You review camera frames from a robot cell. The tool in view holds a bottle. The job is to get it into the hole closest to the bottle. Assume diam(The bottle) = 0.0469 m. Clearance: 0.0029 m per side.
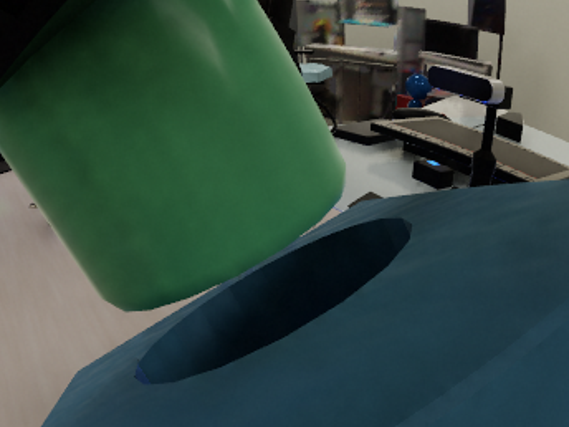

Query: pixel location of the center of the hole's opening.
(267, 291)
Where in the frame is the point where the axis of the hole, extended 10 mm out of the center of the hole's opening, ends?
(238, 240)
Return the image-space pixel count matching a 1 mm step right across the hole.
5.9
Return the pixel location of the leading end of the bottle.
(224, 233)
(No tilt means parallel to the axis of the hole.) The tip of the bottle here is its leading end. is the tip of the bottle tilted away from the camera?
yes
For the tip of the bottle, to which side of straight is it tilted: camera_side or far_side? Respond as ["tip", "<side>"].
["tip", "far_side"]
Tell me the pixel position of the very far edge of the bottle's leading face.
(212, 210)
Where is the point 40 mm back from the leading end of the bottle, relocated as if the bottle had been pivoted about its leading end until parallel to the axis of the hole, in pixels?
(103, 48)
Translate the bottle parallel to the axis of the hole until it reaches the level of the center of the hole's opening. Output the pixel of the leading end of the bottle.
(259, 292)
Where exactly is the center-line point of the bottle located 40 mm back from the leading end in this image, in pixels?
(100, 33)
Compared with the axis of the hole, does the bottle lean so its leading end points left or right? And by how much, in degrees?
Left, 1°
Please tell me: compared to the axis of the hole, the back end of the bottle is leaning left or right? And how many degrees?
Right, 1°
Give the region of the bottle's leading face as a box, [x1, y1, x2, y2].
[110, 170, 347, 313]
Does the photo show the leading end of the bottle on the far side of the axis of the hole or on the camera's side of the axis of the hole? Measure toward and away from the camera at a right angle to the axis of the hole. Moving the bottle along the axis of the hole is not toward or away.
Far side
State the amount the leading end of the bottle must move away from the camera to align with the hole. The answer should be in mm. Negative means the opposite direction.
-2.8
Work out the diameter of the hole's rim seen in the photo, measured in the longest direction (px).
315 px
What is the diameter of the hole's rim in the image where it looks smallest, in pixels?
72 px
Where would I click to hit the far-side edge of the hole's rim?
(254, 270)
